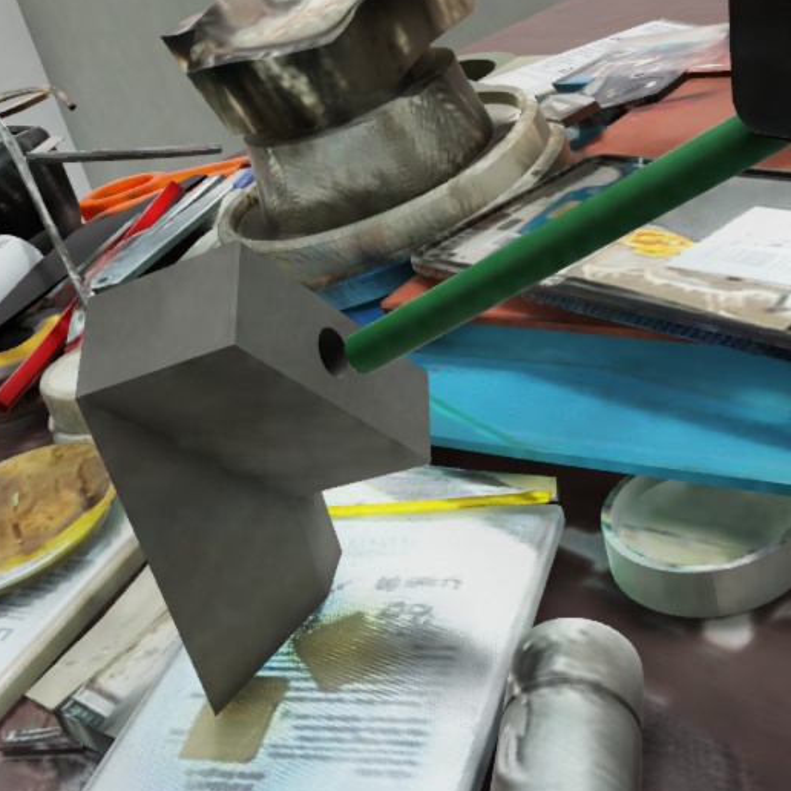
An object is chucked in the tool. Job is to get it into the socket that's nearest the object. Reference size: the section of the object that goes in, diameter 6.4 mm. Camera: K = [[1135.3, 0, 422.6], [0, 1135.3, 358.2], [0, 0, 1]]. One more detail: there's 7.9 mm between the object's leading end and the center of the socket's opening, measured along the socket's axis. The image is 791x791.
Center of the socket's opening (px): (333, 352)
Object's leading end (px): (357, 356)
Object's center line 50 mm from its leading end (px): (652, 190)
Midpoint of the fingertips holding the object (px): (783, 123)
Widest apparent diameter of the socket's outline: 53 px
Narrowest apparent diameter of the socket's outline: 27 px
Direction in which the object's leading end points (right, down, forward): [-0.76, 0.41, 0.50]
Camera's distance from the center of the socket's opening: 17.6 cm
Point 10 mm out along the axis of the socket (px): (387, 335)
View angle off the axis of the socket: 59°
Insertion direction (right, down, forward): [-0.85, 0.26, 0.46]
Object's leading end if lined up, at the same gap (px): (376, 339)
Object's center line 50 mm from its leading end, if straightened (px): (684, 254)
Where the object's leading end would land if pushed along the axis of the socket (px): (313, 370)
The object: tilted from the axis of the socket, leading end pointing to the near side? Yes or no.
No
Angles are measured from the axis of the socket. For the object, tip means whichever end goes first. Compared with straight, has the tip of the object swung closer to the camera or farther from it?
farther
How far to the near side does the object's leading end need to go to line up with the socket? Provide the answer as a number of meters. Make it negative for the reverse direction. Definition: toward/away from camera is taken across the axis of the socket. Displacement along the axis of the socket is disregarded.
-0.007
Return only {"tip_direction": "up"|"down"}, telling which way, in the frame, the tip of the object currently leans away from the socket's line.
{"tip_direction": "down"}
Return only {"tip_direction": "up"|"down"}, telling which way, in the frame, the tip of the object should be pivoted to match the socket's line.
{"tip_direction": "up"}
